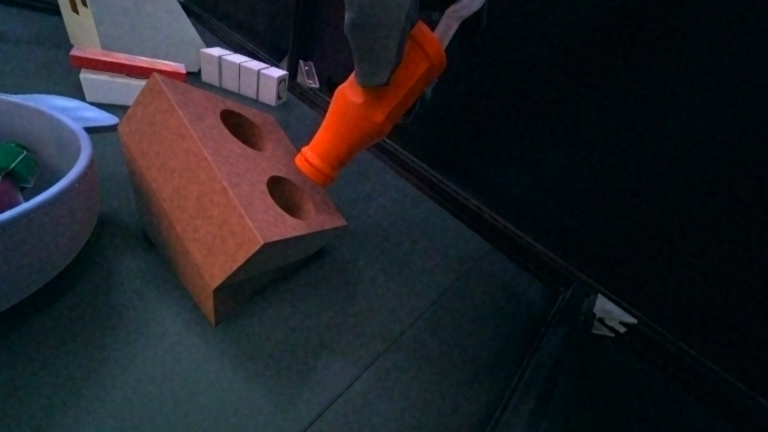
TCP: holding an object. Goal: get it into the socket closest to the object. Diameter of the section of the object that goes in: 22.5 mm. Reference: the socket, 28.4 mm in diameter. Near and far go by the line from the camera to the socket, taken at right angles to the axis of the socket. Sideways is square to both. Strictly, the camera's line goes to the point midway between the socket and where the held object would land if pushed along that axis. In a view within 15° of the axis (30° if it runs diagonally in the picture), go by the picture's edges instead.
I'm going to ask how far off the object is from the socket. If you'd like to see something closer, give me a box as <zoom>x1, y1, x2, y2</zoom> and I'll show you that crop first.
<zoom>130, 0, 450, 320</zoom>
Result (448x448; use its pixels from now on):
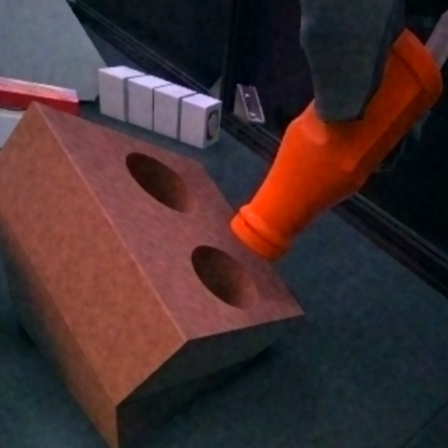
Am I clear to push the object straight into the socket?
No. Swing the object's tail end 6 degrees toward the bottom of the picture and 9 degrees to the near side, pivoting on its leading end. Then guide it straight in.
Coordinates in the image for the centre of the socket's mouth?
[226, 276]
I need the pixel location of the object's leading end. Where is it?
[254, 243]
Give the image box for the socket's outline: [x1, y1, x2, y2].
[191, 245, 258, 309]
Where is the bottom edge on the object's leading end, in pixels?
[278, 262]
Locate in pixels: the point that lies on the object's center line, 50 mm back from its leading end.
[354, 123]
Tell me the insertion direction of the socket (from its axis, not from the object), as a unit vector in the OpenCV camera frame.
[-0.75, 0.59, 0.31]
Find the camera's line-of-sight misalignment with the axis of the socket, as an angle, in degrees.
61 degrees
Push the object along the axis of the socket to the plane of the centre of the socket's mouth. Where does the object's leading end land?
[222, 274]
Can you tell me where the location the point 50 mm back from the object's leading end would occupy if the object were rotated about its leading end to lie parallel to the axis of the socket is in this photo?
[366, 136]
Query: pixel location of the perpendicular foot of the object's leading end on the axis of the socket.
[259, 246]
